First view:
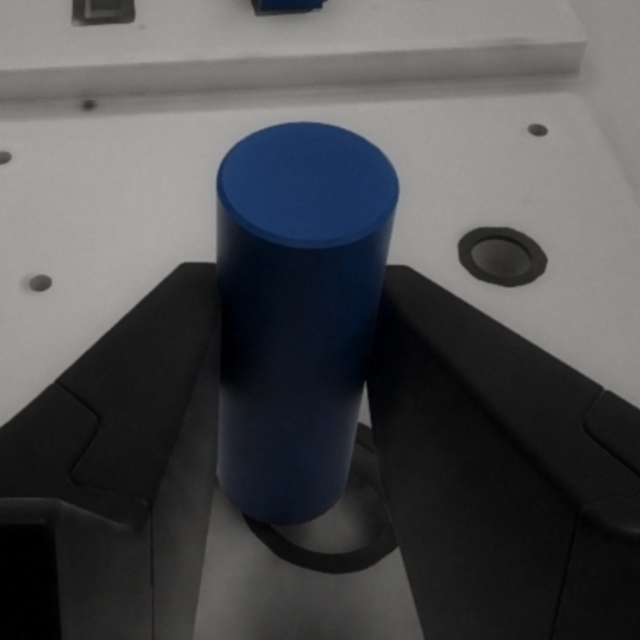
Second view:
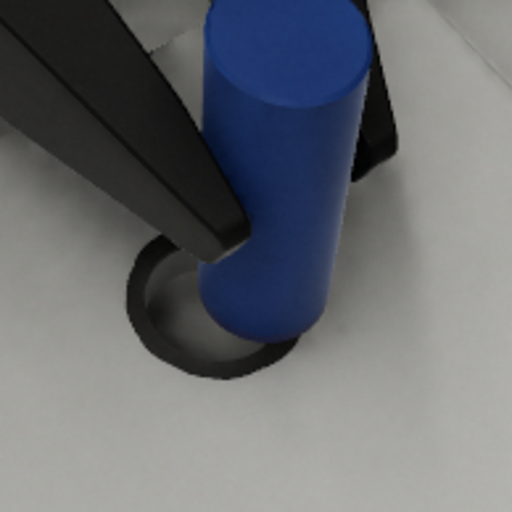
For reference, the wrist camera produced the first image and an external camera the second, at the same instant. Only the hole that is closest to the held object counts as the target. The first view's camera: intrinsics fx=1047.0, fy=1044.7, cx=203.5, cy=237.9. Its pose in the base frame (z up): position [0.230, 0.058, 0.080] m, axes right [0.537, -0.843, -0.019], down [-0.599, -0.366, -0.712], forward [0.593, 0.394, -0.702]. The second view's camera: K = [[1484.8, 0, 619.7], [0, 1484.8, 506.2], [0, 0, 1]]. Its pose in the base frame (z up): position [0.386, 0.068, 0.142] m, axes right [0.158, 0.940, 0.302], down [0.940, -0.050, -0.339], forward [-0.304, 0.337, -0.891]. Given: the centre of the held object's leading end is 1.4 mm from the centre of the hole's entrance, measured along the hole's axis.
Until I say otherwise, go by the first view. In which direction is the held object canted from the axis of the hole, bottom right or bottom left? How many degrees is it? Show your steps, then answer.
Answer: Bottom at (281, 467)
30 mm back along its center line: (294, 315)
If it were straight, that would be at (291, 305)
The difference has a component of 4.0 px right
At about 9.78 px/mm, that's 4.0 / 9.78 = 0.4 mm
Its tail end leans asin(0.4 / 30) = 1° that way, so its bottom points left
So: Left, 1°

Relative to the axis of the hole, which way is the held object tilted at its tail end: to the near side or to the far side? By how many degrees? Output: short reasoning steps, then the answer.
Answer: Bottom at (281, 467)
30 mm back along its center line: (294, 315)
If it were straight, that would be at (291, 305)
The difference has a component of 9.4 px to the near side
At about 7.29 px/mm, that's 9.4 / 7.29 = 1.3 mm
Its tail end leans asin(1.3 / 30) = 2° that way, so its bottom points to the far side
So: Near side, 2°

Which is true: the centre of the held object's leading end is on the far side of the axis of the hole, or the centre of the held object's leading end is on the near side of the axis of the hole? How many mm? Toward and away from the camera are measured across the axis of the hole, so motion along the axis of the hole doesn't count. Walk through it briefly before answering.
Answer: The first view: bottom at (281, 467), hole at (327, 489)
The second view: bottom at (263, 287), hole at (215, 299)
Let g be the gap along the axis, d the offset away from the first view's camera, and s the offset to the right in the first view
s ≈ -5.8 mm
In the first view it looks 1.9 mm out along the axis: 0.53 g + 0.85 d + 0.03 s = 1.9
In the second view it looks 2.4 mm out along the axis: 0.46 g - 0.73 d - 0.5 s = 2.4
Solving: g = 1.4 mm, d = 1.6 mm
So: Far side, 1.6 mm
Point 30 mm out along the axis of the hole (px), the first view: (346, 331)
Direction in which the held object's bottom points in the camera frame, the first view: [0.01, 0.68, 0.73]
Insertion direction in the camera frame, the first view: [0.02, 0.71, 0.70]
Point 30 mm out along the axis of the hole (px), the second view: (231, 171)
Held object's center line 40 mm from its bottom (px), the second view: (284, 94)
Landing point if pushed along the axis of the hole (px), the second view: (262, 293)
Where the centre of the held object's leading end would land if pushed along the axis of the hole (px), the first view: (281, 473)

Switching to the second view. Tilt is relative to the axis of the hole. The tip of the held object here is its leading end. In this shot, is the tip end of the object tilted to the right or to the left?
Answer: It's tilted to the right.

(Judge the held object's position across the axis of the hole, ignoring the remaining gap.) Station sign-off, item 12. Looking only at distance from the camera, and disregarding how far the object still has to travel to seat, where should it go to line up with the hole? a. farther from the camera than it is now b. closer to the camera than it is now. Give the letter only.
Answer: b

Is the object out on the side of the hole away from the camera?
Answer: Yes
